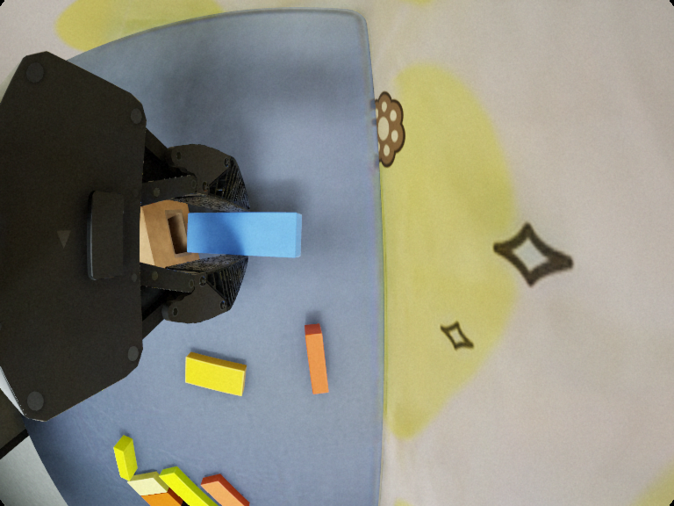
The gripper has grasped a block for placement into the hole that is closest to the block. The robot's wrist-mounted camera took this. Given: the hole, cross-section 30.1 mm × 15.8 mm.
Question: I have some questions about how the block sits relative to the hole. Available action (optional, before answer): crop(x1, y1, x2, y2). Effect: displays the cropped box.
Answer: crop(140, 70, 360, 290)
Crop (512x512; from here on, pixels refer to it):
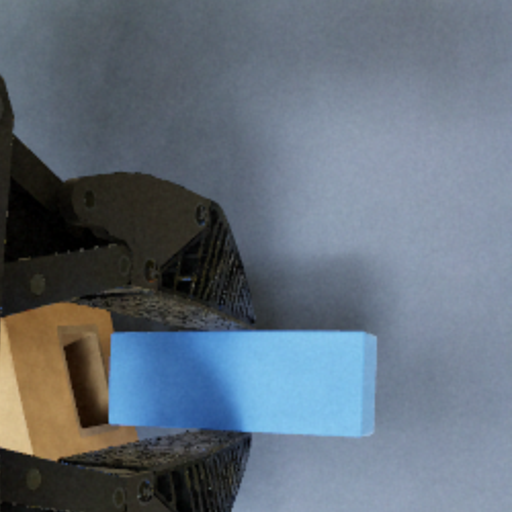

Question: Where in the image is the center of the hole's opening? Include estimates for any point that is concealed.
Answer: (88, 379)

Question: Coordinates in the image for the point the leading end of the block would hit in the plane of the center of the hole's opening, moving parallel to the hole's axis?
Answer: (108, 383)

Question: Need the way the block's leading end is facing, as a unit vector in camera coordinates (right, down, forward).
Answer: [-0.99, -0.04, 0.13]

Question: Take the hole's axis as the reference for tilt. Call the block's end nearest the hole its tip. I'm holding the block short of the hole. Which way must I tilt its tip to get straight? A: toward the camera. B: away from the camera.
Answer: B

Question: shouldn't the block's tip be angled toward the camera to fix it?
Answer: no

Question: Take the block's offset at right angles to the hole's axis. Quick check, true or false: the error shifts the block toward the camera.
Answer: False

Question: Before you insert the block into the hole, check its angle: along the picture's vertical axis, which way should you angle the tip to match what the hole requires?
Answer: Down

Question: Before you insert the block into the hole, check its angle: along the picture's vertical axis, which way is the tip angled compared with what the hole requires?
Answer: Up

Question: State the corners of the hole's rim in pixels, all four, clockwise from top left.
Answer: (60, 334), (95, 332), (115, 421), (81, 429)

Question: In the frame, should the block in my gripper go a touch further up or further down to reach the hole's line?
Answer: up

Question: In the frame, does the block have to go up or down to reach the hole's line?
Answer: It has to go up in the frame.

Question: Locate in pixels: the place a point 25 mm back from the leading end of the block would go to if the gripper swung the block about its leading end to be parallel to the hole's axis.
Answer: (177, 358)

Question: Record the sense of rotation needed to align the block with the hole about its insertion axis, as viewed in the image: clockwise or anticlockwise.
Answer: anticlockwise

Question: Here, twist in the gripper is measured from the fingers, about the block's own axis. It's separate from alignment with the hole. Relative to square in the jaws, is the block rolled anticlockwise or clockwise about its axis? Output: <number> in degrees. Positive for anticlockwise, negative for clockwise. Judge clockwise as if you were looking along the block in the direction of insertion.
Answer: -1

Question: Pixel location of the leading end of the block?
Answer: (121, 378)

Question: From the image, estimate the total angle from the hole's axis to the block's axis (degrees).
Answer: 17°
